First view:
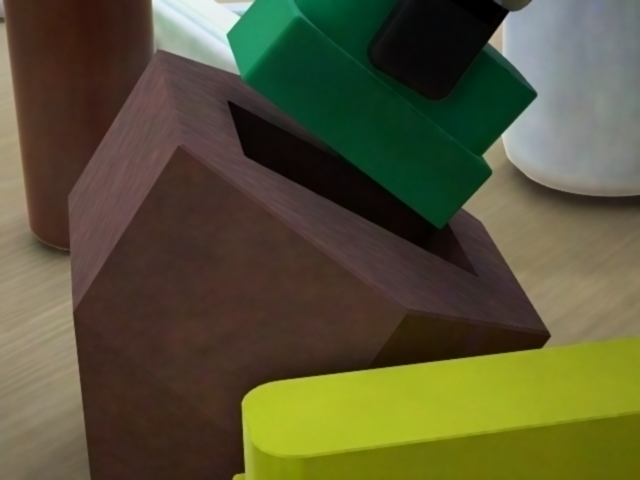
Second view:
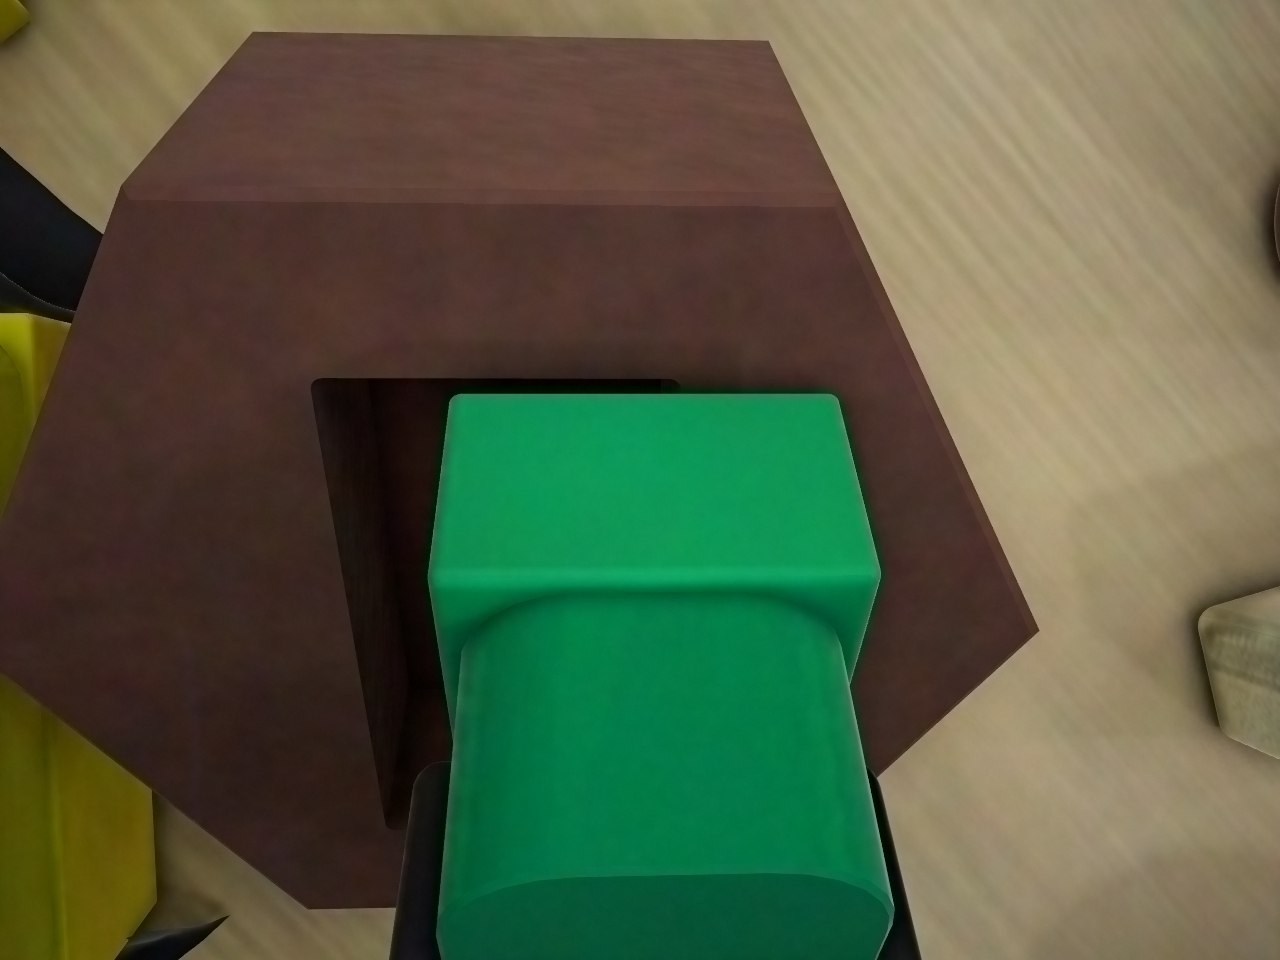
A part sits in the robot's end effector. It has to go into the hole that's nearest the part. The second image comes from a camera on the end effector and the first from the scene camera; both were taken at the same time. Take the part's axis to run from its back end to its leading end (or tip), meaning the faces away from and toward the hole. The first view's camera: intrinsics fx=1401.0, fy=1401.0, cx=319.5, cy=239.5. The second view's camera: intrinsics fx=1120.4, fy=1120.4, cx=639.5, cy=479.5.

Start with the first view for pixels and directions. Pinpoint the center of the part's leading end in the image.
(333, 132)

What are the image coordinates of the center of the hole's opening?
(352, 188)

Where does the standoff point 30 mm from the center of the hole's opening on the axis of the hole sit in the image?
(423, 83)

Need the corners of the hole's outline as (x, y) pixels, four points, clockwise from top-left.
(226, 99), (443, 215), (479, 278), (244, 156)

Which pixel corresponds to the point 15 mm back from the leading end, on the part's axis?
(375, 85)

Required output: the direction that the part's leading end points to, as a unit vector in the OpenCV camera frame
[-0.65, 0.72, 0.24]

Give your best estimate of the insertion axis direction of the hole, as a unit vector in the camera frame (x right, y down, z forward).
[-0.54, 0.79, 0.31]

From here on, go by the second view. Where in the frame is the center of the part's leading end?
(634, 635)

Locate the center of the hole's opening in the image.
(511, 639)

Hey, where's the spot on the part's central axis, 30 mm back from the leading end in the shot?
(647, 937)

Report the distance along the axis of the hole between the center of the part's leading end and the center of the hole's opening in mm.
6.4 mm

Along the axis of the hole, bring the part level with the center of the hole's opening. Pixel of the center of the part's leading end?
(632, 591)

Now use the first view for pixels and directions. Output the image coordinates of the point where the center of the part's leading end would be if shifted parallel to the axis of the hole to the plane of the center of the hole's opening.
(319, 153)

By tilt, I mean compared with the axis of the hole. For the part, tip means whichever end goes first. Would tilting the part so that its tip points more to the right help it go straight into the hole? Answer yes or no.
yes

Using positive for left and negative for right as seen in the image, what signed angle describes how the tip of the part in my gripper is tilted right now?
8°

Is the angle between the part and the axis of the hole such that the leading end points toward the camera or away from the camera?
toward

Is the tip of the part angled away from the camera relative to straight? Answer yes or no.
no

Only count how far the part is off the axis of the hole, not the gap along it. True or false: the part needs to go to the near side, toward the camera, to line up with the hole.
True

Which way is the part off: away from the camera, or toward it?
away

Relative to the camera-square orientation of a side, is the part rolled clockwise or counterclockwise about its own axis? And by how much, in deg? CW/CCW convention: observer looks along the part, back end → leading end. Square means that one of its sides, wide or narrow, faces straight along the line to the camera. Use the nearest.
counterclockwise, 23°

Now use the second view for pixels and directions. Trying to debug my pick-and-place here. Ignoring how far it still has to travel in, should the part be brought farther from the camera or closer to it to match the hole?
Farther

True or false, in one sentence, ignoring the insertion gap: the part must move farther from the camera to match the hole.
True, it must move farther from the camera.

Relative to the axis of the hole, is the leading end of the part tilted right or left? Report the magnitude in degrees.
0°
